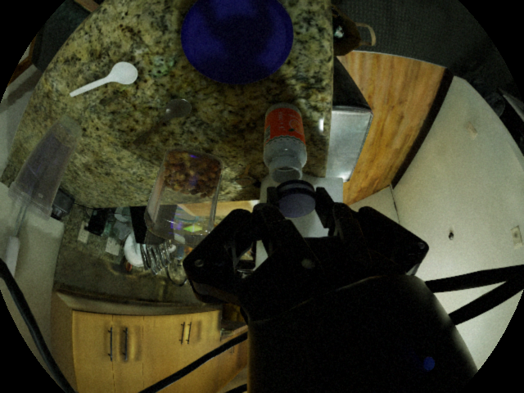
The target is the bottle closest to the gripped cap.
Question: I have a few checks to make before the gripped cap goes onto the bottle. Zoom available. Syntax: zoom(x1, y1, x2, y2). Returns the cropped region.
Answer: zoom(240, 140, 340, 240)
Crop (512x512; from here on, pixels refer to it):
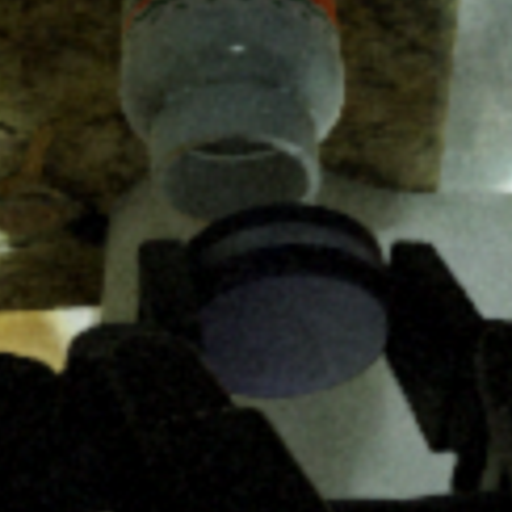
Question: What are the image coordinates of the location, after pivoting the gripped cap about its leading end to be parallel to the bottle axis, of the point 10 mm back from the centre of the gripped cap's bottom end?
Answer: [279, 325]
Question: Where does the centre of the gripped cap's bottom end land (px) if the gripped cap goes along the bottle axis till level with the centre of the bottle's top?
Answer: [271, 152]
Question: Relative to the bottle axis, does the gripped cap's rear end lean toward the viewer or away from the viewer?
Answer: toward
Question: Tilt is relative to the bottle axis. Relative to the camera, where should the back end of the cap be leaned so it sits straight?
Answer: Away from the camera
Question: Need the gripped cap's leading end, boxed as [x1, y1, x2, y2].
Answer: [170, 200, 383, 340]
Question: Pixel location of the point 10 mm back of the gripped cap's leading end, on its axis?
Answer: [283, 319]
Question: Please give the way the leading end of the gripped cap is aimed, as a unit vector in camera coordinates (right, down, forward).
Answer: [0.01, -0.77, 0.64]
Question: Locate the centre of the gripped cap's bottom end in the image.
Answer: [277, 276]
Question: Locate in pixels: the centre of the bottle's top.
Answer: [235, 184]
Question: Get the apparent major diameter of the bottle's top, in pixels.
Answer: 172 px
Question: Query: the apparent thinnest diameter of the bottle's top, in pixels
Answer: 97 px
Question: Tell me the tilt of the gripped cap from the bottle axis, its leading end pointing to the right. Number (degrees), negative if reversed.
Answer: -4
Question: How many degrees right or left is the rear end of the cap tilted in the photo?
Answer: 4° right.
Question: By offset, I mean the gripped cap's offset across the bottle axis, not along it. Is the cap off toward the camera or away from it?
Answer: toward
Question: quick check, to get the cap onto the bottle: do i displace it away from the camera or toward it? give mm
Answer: away from the camera, 10.7 mm
